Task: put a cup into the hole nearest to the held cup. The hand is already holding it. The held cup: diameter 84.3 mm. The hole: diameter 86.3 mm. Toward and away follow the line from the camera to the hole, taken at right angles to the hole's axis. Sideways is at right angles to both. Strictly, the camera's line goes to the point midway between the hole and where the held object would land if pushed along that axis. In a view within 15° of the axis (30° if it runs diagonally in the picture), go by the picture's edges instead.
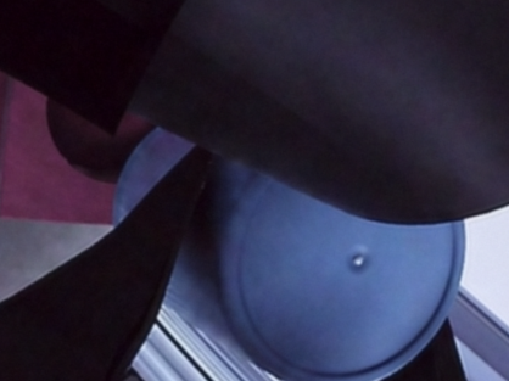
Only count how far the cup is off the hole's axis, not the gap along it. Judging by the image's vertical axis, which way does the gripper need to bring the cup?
Up
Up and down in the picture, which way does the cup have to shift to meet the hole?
Up
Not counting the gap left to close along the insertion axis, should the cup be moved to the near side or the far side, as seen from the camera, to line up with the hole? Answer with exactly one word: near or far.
near
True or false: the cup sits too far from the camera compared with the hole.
True
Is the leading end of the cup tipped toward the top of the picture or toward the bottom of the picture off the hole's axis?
Down
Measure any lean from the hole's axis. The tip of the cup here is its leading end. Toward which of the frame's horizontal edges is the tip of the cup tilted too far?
Toward the bottom edge
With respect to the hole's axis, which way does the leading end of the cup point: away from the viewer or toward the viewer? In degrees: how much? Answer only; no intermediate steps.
16.4° away
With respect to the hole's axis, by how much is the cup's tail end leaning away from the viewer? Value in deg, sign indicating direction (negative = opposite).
-16.4
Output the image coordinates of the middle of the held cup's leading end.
(221, 214)
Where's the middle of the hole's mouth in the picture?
(122, 108)
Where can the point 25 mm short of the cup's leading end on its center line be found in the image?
(239, 220)
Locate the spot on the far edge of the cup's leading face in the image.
(312, 251)
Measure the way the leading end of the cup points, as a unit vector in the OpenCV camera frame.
[-0.27, 0.14, 0.95]
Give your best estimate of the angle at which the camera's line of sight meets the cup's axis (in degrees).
15.2
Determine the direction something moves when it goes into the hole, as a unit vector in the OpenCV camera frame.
[-0.48, -0.07, 0.88]
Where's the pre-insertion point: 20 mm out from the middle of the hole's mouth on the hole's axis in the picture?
(133, 112)
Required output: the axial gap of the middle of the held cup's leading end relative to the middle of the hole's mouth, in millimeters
107.5
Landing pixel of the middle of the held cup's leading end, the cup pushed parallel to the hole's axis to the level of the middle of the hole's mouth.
(137, 162)
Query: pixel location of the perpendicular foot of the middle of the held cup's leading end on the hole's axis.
(203, 135)
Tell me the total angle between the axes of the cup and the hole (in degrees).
17.0
